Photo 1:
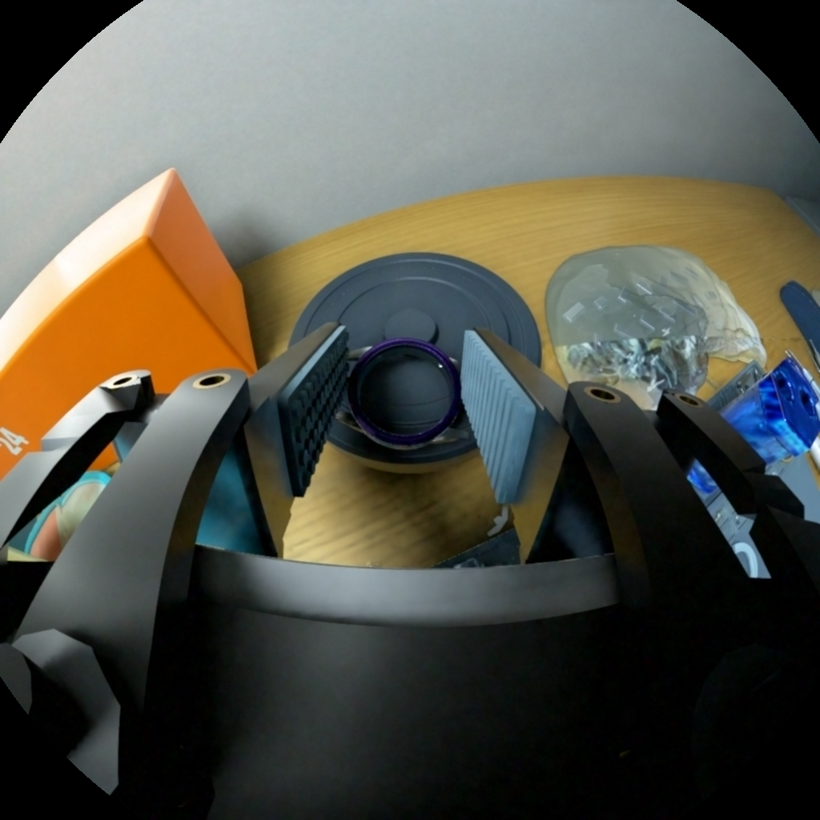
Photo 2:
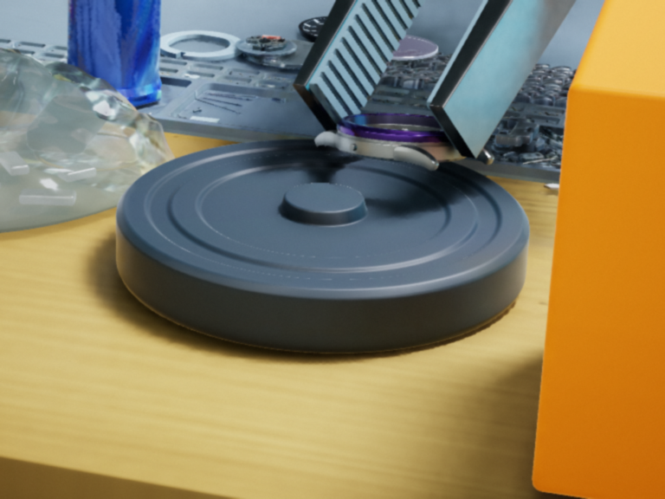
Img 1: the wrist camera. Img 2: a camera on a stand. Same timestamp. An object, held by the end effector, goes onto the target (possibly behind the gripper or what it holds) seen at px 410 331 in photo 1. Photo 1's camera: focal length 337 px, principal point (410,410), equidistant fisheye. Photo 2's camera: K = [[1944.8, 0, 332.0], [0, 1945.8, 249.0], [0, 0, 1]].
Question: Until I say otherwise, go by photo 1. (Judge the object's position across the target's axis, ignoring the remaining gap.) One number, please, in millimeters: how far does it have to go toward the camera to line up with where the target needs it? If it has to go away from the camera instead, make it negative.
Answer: -33.7 mm
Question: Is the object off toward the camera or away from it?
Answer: toward
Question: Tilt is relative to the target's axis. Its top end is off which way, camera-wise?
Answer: Toward the camera.
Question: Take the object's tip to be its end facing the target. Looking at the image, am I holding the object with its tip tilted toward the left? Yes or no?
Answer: Yes
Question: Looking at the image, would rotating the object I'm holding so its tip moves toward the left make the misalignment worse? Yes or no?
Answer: Yes
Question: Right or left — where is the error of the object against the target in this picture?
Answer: Left
